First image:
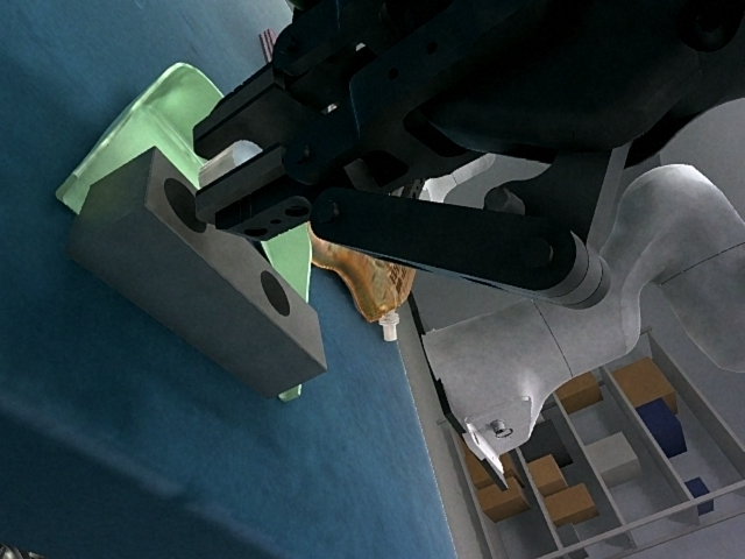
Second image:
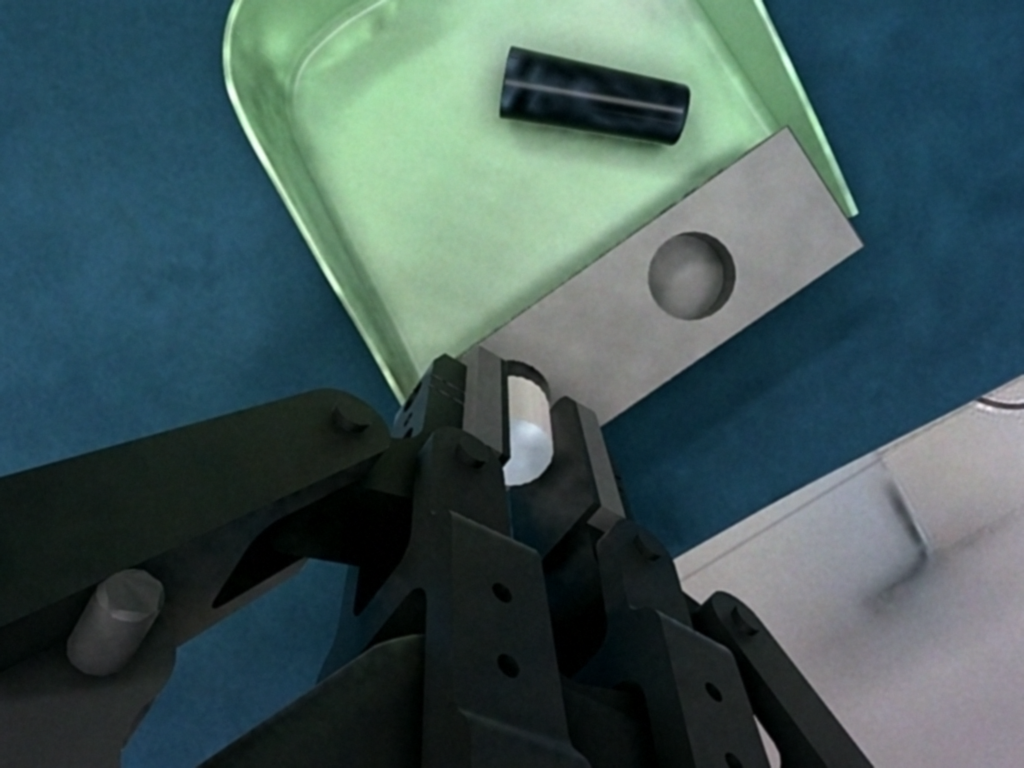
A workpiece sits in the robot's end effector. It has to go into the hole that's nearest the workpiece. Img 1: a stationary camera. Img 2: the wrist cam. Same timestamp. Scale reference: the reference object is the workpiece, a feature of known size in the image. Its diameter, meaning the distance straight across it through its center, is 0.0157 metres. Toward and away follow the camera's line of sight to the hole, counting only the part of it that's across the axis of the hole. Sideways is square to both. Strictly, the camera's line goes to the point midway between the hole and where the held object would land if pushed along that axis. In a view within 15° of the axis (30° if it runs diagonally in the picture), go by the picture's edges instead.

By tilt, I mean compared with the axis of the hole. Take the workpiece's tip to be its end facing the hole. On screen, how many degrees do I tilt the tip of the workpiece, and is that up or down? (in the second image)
23°, down

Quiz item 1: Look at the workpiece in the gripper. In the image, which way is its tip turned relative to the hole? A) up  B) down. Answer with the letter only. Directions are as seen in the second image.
A
